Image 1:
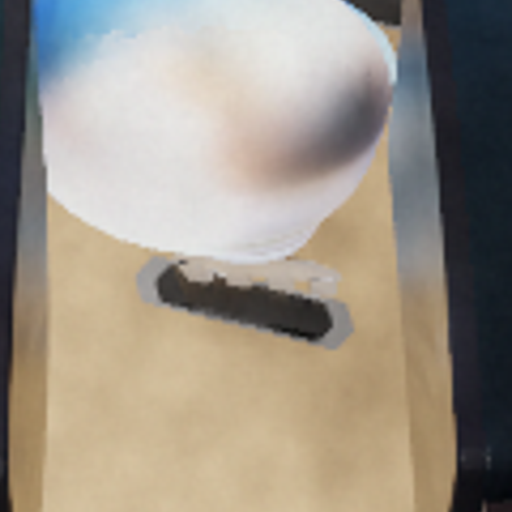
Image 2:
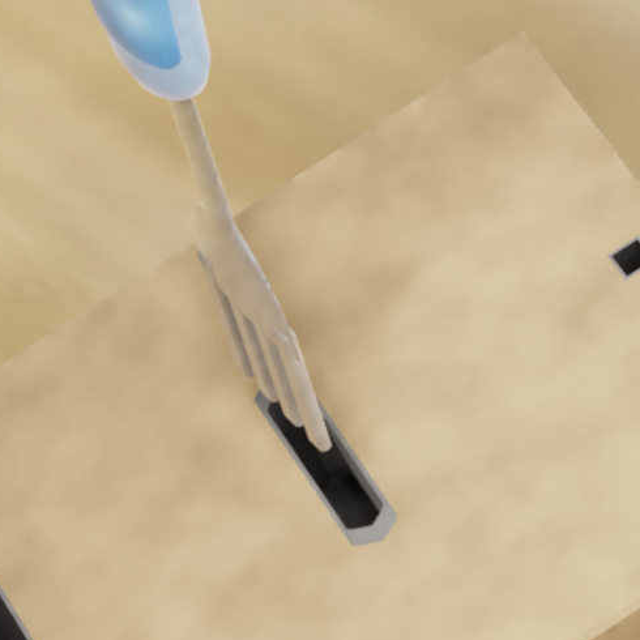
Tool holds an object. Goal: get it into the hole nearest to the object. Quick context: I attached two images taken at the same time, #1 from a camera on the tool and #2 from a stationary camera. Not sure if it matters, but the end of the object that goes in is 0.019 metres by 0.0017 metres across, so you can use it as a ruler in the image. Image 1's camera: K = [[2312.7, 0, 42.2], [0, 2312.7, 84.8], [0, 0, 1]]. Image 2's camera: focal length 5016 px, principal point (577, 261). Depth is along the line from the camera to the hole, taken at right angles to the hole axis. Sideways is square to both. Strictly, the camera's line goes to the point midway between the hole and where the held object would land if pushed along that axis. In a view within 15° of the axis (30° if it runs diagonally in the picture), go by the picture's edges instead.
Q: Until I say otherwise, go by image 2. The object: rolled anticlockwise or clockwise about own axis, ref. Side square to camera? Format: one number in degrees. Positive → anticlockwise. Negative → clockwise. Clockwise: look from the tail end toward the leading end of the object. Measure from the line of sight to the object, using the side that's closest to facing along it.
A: 20.0
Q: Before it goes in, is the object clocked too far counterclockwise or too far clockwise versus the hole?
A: counterclockwise
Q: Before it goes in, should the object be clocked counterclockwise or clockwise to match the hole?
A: clockwise
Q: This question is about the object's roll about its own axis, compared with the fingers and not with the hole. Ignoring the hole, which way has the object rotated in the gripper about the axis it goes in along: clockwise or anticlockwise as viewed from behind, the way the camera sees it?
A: clockwise
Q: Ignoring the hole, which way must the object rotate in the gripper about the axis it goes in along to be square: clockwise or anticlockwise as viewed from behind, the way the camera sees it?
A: anticlockwise
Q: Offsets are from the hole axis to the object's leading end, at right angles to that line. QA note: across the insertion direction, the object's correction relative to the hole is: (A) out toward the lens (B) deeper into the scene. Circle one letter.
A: A
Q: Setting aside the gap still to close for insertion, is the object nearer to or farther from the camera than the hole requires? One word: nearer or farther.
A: farther
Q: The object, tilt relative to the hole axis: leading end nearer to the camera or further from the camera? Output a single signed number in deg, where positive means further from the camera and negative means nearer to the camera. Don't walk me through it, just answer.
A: -4.3
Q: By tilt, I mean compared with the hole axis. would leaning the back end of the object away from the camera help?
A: no
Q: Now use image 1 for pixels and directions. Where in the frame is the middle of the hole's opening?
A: (243, 302)
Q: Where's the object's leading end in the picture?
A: (261, 282)
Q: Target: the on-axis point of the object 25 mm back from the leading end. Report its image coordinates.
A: (254, 259)
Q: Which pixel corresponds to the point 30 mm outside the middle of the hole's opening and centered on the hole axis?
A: (224, 238)
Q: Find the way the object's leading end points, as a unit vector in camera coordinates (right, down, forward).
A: [0.12, 0.18, 0.98]
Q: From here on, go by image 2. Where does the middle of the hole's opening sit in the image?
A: (324, 456)
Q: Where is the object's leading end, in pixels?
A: (284, 407)
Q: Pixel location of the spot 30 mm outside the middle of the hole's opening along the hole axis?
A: (243, 317)
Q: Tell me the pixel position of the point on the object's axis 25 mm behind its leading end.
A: (234, 262)
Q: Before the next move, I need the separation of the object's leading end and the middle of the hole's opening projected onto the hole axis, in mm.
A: 8.7
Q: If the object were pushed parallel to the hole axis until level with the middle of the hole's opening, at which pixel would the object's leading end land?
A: (307, 446)
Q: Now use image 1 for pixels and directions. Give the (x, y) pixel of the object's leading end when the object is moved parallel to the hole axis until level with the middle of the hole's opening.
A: (265, 299)
